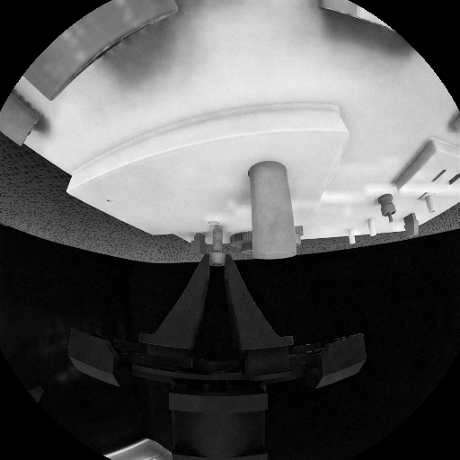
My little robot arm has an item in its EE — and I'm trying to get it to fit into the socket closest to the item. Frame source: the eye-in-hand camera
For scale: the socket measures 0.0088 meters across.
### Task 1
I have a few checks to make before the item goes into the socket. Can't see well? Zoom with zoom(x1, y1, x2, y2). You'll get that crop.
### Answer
zoom(170, 180, 270, 280)
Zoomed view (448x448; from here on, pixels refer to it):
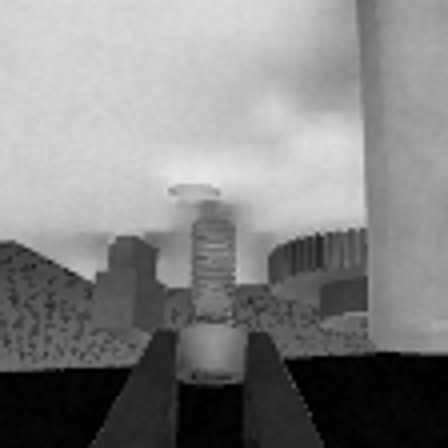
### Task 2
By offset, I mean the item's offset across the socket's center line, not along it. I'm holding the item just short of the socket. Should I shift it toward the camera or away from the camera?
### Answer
I should shift it toward the camera.
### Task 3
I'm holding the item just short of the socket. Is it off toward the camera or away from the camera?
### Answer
It's off away from the camera.
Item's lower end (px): [214, 226]
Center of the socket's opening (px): [194, 193]
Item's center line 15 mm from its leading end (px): [212, 304]
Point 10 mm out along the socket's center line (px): [193, 248]
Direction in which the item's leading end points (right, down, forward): [-0.01, -0.92, 0.40]
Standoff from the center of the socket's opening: 3 mm
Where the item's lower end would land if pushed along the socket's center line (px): [214, 209]
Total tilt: 7°
